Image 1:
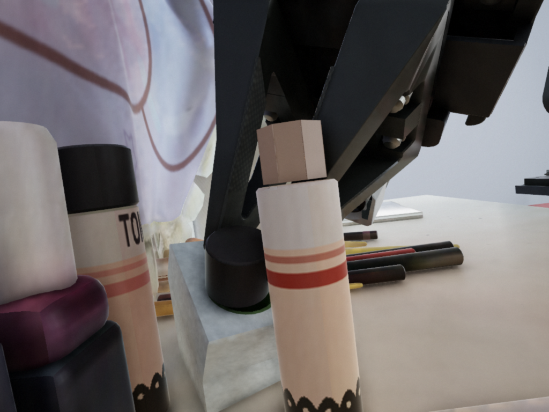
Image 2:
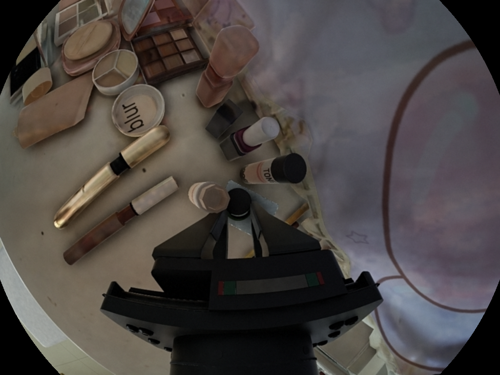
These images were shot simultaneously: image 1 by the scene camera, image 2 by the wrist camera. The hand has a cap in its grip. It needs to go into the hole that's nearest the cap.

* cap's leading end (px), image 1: (238, 285)
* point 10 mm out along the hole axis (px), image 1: (247, 261)
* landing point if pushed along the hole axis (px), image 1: (237, 289)
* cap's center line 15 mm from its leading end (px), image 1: (240, 245)
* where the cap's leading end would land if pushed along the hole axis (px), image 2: (238, 204)
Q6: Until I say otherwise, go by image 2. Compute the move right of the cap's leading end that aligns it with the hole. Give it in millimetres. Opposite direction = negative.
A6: 0
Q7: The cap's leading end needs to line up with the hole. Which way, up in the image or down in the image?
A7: down
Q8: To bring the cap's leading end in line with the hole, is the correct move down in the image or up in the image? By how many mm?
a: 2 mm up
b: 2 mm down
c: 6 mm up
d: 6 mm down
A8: b
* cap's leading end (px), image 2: (238, 204)
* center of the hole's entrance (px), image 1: (242, 287)
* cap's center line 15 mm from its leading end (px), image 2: (237, 201)
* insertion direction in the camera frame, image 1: [-0.19, 0.89, 0.41]
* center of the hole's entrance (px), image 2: (238, 206)
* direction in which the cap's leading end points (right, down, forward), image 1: [-0.10, 0.88, 0.46]
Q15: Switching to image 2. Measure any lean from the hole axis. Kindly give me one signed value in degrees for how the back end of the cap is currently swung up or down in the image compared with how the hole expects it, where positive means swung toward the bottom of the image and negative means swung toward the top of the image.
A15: -5°
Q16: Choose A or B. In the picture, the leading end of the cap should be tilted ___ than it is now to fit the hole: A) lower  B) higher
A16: B
